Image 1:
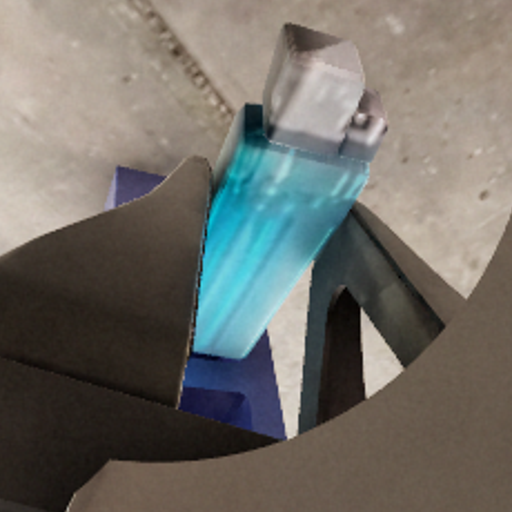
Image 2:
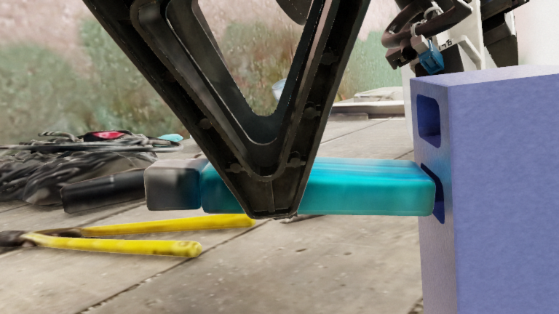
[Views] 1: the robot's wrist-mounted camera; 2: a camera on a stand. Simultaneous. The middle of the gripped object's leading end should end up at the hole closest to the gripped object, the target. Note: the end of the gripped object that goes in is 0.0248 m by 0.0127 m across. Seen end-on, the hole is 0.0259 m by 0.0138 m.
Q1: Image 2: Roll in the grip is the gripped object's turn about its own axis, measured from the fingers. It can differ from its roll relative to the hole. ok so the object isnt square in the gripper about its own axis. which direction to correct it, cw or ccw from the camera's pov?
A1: cw
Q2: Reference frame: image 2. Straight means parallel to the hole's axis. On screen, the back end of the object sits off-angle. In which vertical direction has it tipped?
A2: Up
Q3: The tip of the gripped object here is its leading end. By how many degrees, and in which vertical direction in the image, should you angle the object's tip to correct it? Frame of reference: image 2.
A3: 6° up
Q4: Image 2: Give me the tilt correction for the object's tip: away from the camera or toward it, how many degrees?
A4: Toward the camera, 6°
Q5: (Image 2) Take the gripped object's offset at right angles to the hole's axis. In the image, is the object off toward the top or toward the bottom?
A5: Top
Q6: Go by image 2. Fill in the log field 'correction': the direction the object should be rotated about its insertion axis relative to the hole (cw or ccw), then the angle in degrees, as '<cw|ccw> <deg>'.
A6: ccw 2
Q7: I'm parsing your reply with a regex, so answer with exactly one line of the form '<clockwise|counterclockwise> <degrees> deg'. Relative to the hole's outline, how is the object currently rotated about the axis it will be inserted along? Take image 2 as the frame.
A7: clockwise 2 deg
